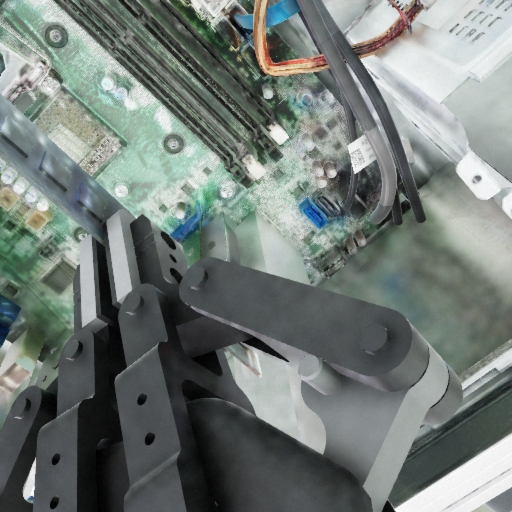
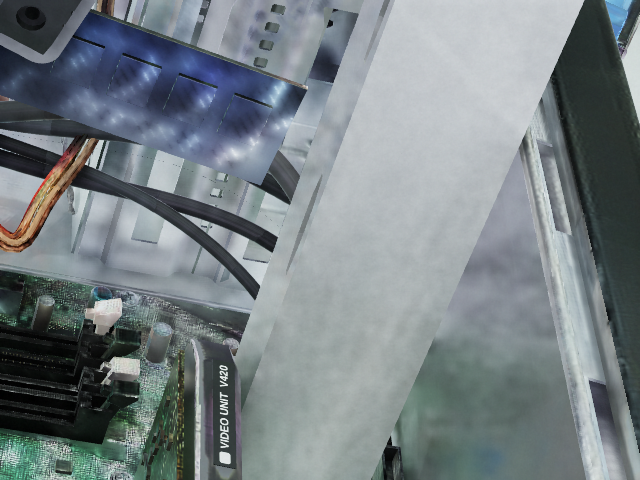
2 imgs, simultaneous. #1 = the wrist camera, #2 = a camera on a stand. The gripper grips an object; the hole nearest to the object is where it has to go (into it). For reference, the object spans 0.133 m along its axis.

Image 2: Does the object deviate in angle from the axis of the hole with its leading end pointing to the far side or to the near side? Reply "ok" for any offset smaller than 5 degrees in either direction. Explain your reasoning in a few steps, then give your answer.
Leading end at [283, 136]
30 mm back along its center line: [163, 94]
If it were straight, that would be at [158, 111]
The difference has a component of 0.2 px to the far side
At about 0.57 px/mm, that's 0.2 / 0.57 = 0.4 mm
Its tail end leans asin(0.4 / 30) = 1° that way, so its leading end points to the near side
Answer: ok
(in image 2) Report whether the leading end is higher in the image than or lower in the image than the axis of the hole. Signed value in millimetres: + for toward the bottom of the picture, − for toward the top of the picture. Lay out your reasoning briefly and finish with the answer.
Leading end at [283, 136], hole at [303, 225]
Gap along the axis ≈ 8.7 mm
Pushed straight in, it lands at [319, 143]
Its miss has a component of 82.5 px toward the top of the picture
Scale that way ≈ 4.26 px/mm
Offset = 82.5 / 4.26 = 19.4 mm
Answer: -19.4
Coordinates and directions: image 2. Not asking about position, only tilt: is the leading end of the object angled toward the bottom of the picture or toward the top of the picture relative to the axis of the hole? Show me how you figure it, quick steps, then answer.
Leading end at [283, 136]
30 mm back along its center line: [163, 94]
If it were straight, that would be at [158, 111]
The difference has a component of 18.1 px toward the top of the picture
At about 4.34 px/mm, that's 18.1 / 4.34 = 4.2 mm
Its tail end leans asin(4.2 / 30) = 8° that way, so its leading end points toward the bottom of the picture
Answer: Down
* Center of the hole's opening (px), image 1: [244, 353]
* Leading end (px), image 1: [254, 348]
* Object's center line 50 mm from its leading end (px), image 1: [162, 267]
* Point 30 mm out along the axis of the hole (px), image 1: [190, 311]
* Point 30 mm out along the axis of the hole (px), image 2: [179, 201]
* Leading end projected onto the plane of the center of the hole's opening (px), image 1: [270, 360]
